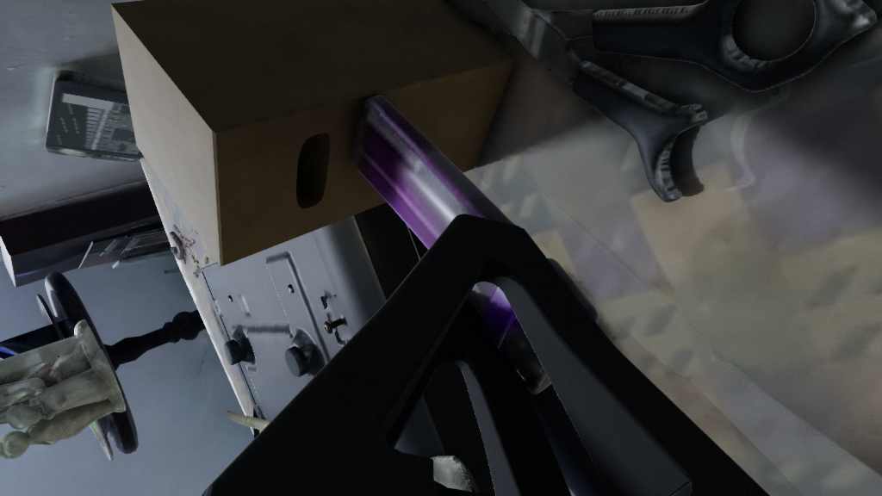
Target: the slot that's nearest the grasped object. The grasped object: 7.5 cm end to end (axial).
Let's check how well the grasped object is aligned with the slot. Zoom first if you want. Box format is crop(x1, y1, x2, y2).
crop(250, 20, 540, 310)
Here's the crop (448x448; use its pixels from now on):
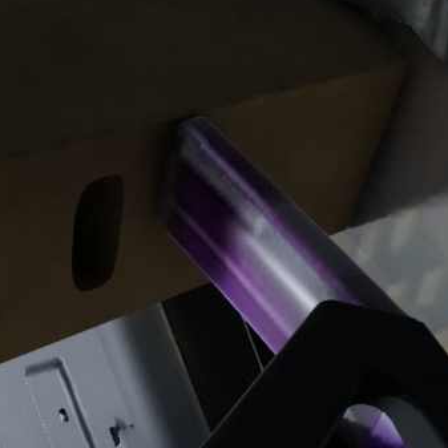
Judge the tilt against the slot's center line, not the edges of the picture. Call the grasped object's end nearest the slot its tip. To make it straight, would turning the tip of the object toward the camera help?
Yes
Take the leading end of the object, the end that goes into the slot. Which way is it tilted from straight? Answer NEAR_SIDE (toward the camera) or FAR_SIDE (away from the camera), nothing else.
FAR_SIDE
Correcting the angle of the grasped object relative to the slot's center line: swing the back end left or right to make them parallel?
Right
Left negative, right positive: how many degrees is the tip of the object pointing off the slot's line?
2°
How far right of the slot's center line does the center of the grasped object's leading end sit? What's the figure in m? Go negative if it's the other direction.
0.017
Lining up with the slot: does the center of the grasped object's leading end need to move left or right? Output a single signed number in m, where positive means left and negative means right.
0.017
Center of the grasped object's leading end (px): (181, 176)
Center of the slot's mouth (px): (96, 237)
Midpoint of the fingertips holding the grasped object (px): (343, 377)
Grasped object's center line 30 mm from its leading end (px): (286, 292)
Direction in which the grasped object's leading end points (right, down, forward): [-0.59, -0.67, 0.45]
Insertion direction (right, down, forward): [-0.63, -0.67, 0.40]
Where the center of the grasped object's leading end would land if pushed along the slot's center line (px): (175, 170)
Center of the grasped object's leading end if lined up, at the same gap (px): (102, 243)
